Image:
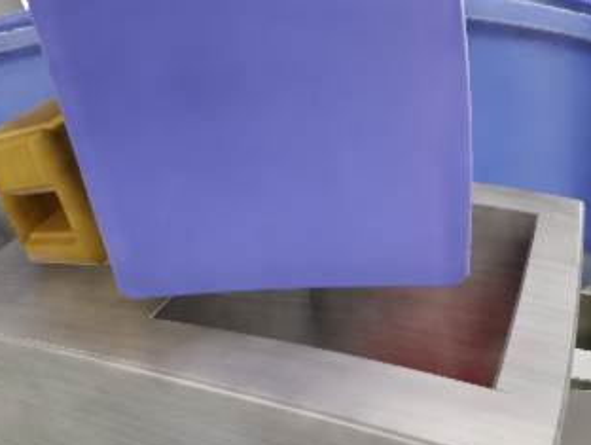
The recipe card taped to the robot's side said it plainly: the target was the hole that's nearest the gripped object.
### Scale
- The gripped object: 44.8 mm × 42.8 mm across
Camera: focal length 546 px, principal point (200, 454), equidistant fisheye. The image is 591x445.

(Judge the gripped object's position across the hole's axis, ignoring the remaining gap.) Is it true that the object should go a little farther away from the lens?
No
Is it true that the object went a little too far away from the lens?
Yes
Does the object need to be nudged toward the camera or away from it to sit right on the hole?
Toward it
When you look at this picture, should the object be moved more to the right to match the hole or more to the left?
right
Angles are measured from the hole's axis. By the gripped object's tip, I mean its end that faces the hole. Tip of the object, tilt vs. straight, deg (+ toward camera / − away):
5°
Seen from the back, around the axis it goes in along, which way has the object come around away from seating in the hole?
Counterclockwise
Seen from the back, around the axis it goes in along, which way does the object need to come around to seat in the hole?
Clockwise
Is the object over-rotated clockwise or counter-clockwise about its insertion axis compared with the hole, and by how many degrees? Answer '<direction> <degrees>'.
counter-clockwise 21
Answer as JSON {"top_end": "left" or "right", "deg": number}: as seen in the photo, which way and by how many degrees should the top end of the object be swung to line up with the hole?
{"top_end": "left", "deg": 3}
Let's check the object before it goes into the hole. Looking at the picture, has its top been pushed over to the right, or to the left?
Right
